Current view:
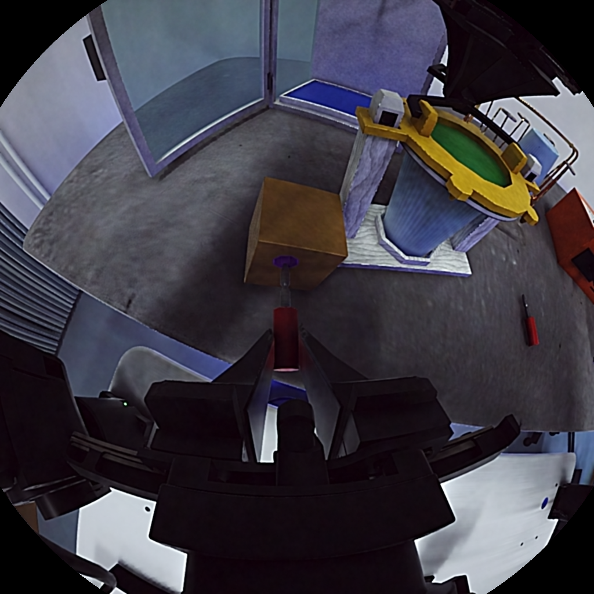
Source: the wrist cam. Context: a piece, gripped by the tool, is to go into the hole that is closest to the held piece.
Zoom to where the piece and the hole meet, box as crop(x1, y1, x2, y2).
crop(190, 230, 330, 370)
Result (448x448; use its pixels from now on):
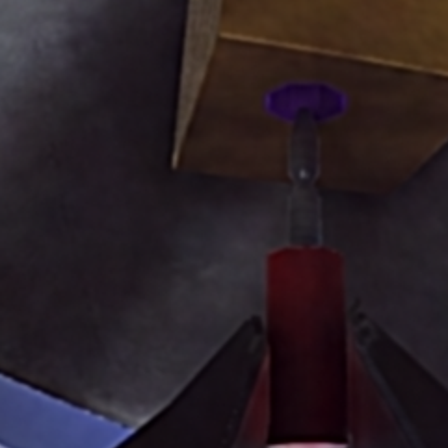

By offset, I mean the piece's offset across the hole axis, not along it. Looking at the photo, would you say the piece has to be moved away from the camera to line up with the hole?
Yes

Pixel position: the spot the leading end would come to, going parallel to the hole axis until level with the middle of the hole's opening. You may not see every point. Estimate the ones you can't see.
[303, 99]

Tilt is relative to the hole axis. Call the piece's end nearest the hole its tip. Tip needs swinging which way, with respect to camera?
Toward the camera.

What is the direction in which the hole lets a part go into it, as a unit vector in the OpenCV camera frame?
[-0.01, -0.94, 0.35]

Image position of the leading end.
[303, 109]

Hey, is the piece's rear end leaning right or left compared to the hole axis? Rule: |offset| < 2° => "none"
none

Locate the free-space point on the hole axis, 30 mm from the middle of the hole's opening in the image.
[304, 241]

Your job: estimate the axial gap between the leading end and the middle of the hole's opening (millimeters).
2.4 mm

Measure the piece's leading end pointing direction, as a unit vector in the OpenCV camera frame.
[-0.03, -0.92, 0.39]

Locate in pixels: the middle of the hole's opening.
[305, 103]
